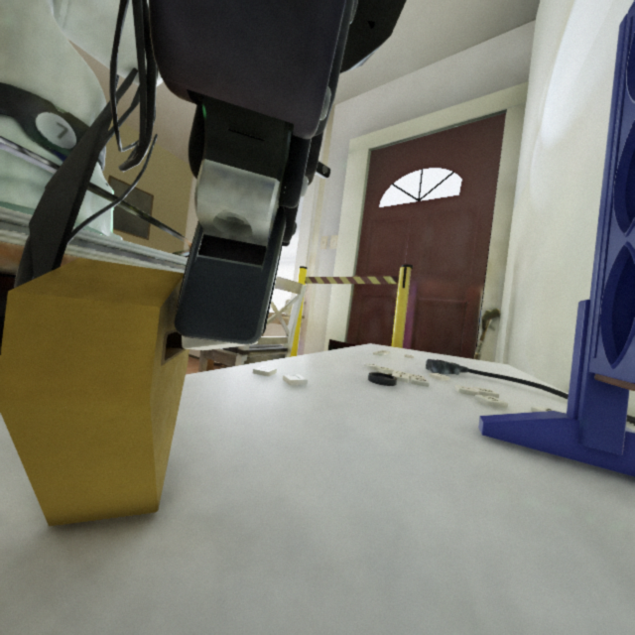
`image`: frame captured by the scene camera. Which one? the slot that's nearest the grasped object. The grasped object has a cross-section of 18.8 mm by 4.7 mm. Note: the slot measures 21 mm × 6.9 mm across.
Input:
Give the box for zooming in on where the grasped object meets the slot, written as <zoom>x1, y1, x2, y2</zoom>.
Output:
<zoom>120, 280, 220, 380</zoom>
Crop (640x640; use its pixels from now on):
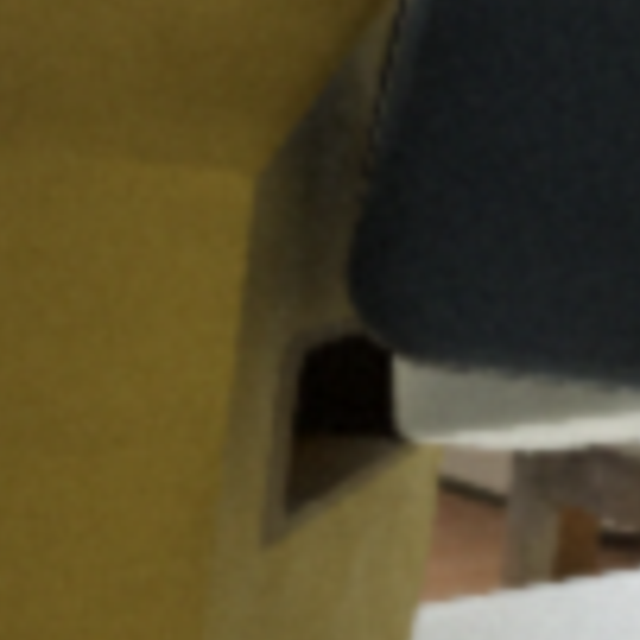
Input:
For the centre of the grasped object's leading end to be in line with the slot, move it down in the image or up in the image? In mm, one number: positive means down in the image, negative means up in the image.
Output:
0.4
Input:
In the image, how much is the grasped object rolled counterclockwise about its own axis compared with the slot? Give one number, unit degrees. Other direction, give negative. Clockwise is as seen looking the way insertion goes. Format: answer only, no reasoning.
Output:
-11
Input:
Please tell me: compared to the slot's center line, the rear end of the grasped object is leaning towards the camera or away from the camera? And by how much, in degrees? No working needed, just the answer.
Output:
8° towards
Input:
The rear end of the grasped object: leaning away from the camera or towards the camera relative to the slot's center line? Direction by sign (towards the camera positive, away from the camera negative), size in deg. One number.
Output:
8
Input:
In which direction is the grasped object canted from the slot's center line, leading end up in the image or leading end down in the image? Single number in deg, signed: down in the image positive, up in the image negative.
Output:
11
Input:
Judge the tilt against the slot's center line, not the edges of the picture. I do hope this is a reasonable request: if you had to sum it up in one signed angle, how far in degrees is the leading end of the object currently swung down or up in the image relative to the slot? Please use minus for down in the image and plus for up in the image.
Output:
-11°
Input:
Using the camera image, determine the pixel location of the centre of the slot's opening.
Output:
(365, 400)
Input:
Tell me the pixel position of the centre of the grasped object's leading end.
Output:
(461, 398)
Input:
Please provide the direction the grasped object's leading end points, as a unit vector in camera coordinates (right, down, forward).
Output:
[-0.98, 0.10, -0.20]
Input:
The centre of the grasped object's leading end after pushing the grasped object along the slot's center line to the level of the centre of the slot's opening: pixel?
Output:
(365, 392)
